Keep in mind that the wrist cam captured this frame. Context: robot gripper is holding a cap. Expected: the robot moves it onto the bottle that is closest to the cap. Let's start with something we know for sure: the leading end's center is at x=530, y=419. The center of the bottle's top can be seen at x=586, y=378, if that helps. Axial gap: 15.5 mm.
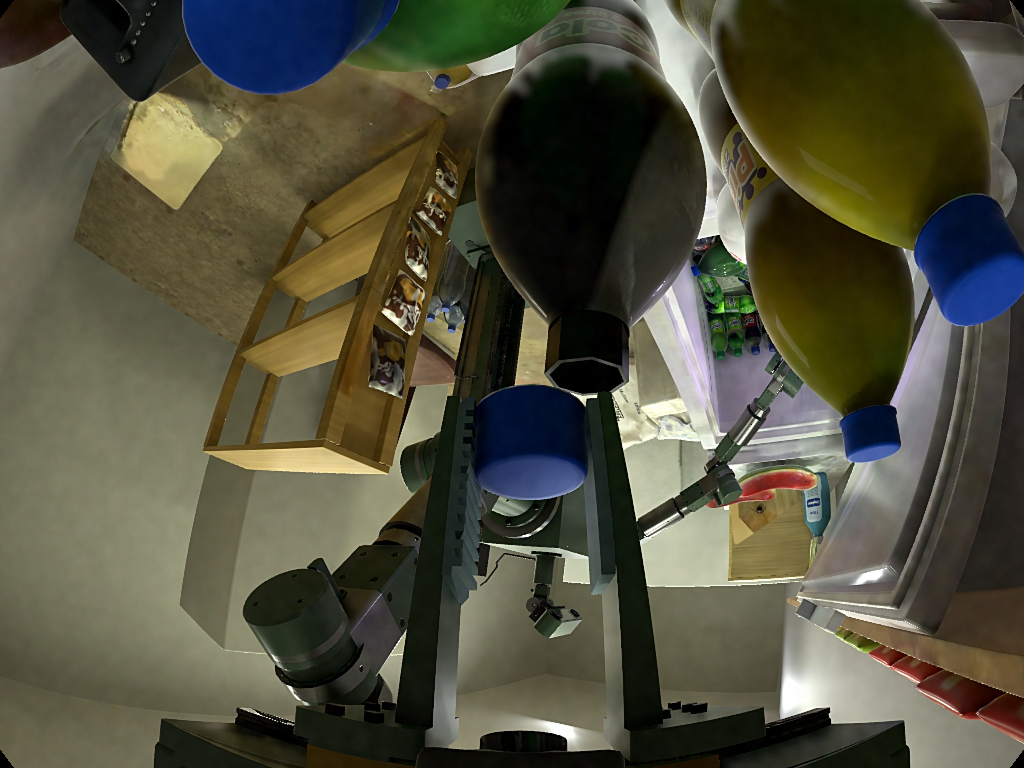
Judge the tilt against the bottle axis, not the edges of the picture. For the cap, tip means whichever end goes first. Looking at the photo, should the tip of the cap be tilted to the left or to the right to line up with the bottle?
To the right.
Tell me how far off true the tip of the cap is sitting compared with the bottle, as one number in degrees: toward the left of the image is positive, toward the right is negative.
7°
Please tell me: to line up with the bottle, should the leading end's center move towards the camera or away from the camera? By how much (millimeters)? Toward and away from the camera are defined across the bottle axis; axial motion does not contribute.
away, 3 mm
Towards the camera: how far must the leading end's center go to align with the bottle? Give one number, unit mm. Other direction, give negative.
-3
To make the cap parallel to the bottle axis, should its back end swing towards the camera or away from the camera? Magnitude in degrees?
away, 12°
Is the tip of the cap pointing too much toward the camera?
No
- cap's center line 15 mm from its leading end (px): x=530, y=468
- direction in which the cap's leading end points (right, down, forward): [0.01, -0.79, 0.62]
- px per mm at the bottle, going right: 3.4
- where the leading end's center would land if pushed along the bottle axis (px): x=535, y=370
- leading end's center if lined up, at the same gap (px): x=584, y=427
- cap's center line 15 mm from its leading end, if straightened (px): x=524, y=472
